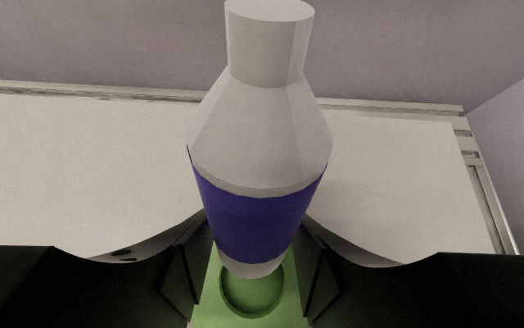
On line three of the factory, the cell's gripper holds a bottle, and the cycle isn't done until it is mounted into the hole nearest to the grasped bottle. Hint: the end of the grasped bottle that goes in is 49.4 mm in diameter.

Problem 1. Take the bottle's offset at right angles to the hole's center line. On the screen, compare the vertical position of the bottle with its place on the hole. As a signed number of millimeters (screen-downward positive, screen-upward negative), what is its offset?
-28.3 mm
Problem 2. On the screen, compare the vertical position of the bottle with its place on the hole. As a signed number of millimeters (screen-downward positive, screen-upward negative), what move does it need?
+28.3 mm
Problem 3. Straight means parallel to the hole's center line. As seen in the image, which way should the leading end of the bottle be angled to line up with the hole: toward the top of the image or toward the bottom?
top
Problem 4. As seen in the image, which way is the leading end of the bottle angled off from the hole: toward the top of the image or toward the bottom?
bottom
